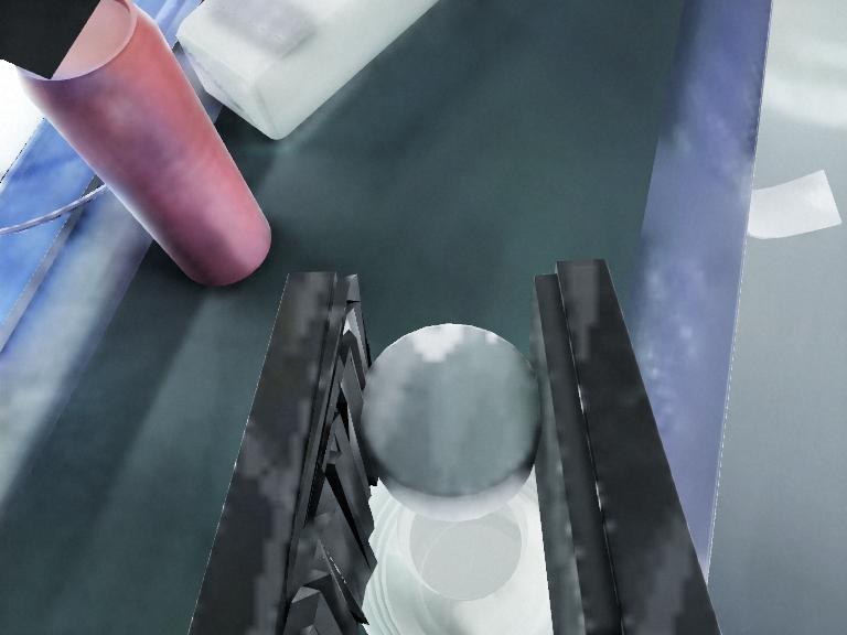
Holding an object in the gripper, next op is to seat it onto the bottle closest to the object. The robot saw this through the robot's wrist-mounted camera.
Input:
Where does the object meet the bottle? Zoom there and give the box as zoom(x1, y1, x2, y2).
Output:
zoom(270, 205, 700, 635)
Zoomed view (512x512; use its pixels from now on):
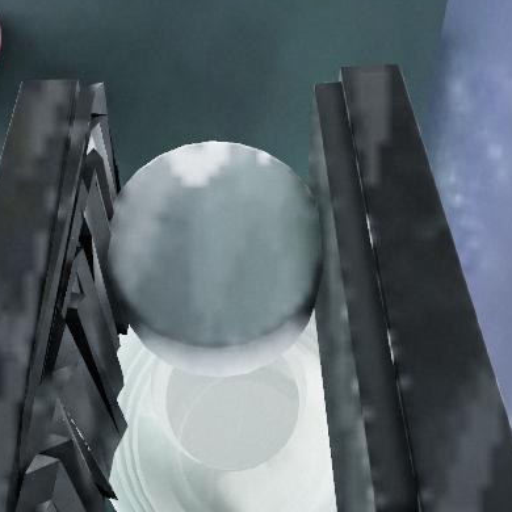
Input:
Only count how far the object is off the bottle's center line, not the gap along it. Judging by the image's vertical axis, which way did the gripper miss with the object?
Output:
Up
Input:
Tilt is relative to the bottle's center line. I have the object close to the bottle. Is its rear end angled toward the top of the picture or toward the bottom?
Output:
Top
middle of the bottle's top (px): (228, 384)
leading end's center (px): (218, 278)
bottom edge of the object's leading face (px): (219, 379)
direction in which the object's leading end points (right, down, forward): [0.08, 0.51, 0.86]
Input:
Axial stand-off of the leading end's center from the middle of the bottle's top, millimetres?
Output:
Hard to tell from nearly end-on: about 8 to 21 mm. A side view would settle it.
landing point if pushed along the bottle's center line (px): (222, 305)
